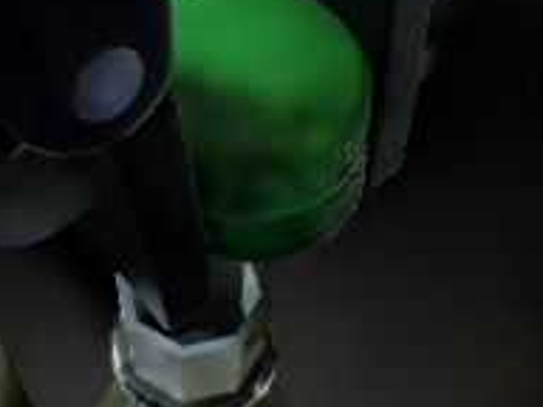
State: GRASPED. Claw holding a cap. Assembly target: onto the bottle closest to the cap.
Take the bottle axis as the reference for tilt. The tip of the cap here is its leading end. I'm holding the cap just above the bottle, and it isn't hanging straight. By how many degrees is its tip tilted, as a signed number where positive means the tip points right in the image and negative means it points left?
3.7°

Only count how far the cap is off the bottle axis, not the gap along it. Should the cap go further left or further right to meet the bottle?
left

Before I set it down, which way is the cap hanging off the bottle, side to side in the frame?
Right

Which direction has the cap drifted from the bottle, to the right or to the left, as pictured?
It has drifted to the right.

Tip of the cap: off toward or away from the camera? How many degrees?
Away, 4.4°

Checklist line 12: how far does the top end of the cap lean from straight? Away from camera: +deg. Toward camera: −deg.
-4.4°

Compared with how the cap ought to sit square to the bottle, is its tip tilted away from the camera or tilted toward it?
Away from the camera

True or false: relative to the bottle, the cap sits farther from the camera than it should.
True

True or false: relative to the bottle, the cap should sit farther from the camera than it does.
False

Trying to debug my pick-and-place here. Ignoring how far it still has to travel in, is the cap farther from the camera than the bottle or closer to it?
Farther
